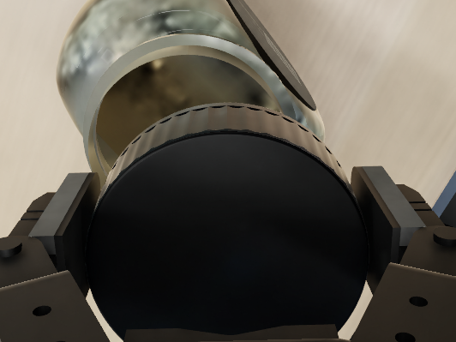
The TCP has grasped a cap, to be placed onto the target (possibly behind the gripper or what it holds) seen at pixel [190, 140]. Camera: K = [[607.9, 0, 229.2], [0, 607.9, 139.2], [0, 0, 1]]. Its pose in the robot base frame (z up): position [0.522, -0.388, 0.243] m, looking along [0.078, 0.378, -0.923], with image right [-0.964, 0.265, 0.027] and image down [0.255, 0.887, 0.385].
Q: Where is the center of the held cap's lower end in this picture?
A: (226, 224)

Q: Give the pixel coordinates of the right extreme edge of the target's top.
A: (298, 142)

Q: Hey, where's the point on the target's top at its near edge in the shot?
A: (191, 33)

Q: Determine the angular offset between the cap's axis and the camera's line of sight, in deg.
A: 27°

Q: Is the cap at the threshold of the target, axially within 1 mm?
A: No

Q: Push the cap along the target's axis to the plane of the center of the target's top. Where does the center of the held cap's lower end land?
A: (224, 173)

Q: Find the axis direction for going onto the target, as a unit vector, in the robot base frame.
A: [0.00, 0.00, -1.00]

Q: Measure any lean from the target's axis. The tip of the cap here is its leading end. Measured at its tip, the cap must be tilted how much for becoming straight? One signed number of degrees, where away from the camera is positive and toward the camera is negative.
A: -4°

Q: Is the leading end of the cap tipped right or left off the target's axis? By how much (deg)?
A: 0°

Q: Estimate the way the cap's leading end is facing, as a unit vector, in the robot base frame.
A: [0.01, 0.06, -1.00]

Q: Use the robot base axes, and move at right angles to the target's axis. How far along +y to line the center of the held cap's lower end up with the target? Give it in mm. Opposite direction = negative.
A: -12.8

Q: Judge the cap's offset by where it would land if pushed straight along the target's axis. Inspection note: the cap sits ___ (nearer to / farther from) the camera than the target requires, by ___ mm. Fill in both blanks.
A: Farther from, 10.4 mm

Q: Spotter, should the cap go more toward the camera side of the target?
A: Yes

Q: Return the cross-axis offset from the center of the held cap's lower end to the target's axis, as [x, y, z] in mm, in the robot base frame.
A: [6.6, -12.8, 0.0]

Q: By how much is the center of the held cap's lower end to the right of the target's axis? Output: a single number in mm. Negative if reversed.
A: +10.0
